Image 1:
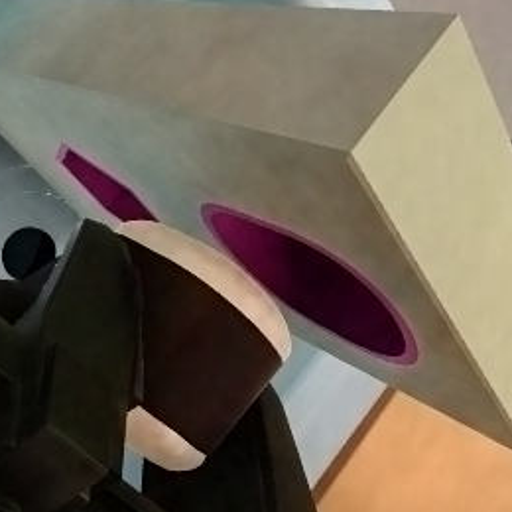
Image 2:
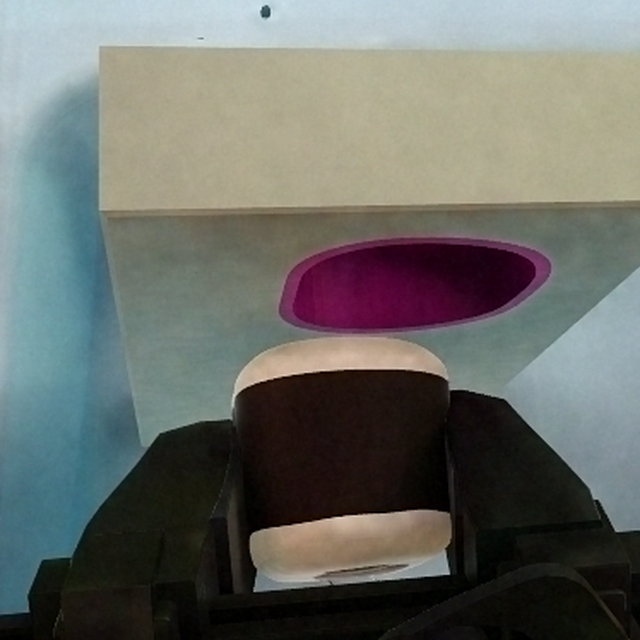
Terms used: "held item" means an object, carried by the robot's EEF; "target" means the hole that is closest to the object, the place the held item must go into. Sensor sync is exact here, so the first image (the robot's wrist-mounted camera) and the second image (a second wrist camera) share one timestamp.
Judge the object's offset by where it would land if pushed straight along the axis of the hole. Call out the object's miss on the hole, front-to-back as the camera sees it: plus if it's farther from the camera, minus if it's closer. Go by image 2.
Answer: +5.8 mm
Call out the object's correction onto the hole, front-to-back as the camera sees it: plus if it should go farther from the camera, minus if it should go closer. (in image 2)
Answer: -5.8 mm
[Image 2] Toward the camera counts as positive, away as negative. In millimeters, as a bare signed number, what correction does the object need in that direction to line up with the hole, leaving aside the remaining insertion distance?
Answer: 5.8
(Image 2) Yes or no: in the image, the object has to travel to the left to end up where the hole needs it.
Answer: No
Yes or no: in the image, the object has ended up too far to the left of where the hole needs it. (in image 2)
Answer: Yes
